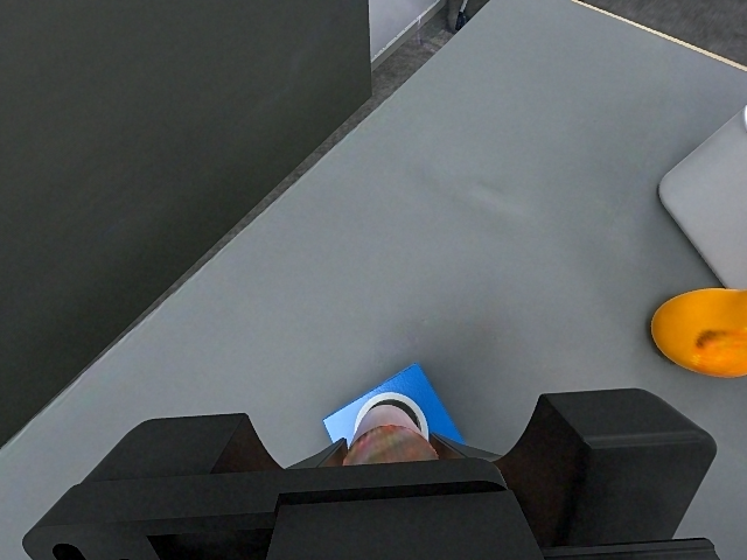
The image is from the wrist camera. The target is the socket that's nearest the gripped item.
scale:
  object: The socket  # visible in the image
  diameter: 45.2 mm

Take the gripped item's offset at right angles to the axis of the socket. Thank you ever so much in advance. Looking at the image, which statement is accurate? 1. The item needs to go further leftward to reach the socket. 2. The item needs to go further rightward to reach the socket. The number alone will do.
2
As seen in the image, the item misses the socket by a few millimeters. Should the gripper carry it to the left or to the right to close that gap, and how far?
To the right, 3.5 mm
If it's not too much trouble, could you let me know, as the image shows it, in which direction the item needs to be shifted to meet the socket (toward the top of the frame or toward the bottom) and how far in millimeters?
Toward the top of the frame, 3.1 mm
